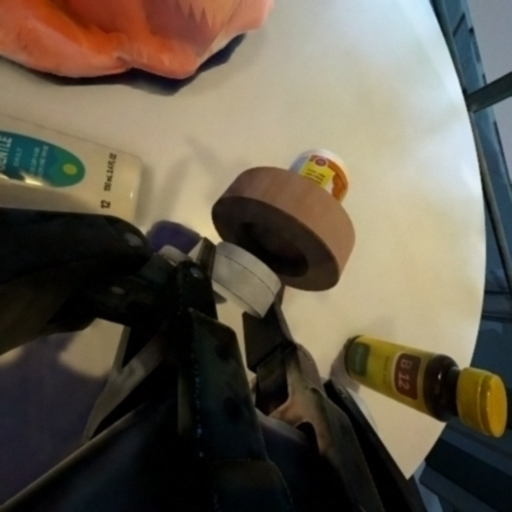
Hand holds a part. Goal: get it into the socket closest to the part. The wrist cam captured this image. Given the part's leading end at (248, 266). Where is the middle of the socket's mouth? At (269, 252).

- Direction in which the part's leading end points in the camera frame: [0.54, -0.78, 0.31]
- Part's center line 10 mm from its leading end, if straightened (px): (237, 282)
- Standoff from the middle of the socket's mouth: 11.5 mm
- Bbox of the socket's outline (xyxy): [233, 222, 308, 277]
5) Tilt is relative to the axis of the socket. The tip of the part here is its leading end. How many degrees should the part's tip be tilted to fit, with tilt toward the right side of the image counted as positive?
-2°
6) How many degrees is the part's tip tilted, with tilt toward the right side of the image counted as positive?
2°
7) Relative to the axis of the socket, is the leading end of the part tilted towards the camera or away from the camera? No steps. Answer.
Towards
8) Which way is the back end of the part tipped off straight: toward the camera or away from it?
The back end is tipped away from the camera.
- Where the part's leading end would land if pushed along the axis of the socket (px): (259, 248)
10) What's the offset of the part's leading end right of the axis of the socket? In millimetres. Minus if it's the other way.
-5.0
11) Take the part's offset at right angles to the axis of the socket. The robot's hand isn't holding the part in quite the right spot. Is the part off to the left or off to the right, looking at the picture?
It's off to the left.
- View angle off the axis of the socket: 65°
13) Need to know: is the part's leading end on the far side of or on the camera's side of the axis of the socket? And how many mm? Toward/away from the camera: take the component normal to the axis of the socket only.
Far side, 2.7 mm
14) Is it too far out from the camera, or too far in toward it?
Too far out from the camera, 2.7 mm.
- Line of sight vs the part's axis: 75°
